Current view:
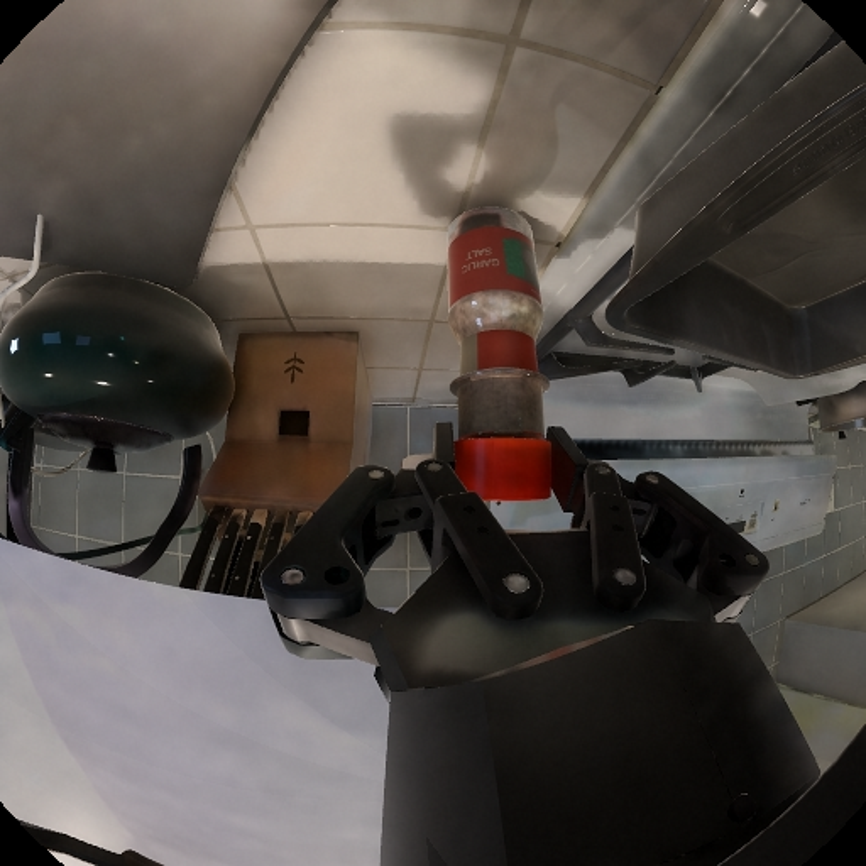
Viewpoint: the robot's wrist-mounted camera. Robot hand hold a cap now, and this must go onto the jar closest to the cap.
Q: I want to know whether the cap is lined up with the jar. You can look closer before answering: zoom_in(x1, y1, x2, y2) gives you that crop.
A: zoom_in(430, 380, 600, 550)
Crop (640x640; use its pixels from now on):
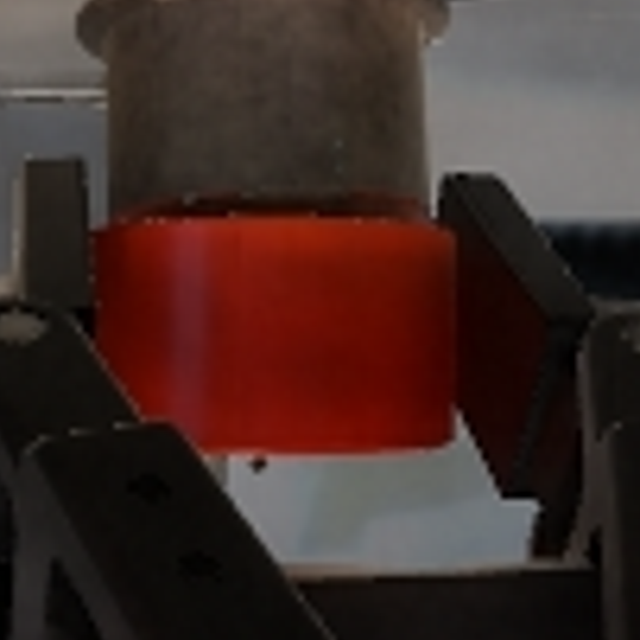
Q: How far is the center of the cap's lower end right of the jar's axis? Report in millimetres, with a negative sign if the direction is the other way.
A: -0.4
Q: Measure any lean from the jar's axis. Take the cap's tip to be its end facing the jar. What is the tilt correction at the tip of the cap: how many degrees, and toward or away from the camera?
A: 3.8° away from the camera
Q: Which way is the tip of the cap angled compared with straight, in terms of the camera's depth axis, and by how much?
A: Toward the camera, 3.8°
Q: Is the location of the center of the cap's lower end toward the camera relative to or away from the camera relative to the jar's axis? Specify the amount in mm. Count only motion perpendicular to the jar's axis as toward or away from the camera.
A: Can't tell exactly from this view: somewhere between 7.0 mm toward and 12.0 mm away. A closer look or another angle would help.
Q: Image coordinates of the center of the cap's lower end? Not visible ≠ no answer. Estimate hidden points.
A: (267,235)
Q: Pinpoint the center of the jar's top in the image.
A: (270,221)
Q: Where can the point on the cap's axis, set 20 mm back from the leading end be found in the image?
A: (266,414)
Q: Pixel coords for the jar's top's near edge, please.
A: (269,190)
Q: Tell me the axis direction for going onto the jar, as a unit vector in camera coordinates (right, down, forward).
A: [0.00, -0.98, 0.19]
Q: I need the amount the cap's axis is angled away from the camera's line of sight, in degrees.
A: 84.7°
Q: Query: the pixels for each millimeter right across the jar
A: 8.7
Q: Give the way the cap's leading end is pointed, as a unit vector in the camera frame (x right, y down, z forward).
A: [0.02, -0.99, 0.12]
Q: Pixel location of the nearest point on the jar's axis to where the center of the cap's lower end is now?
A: (271,238)
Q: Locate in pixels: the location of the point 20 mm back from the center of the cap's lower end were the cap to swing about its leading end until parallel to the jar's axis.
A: (271,414)
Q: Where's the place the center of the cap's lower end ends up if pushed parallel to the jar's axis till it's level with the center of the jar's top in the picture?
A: (267,219)
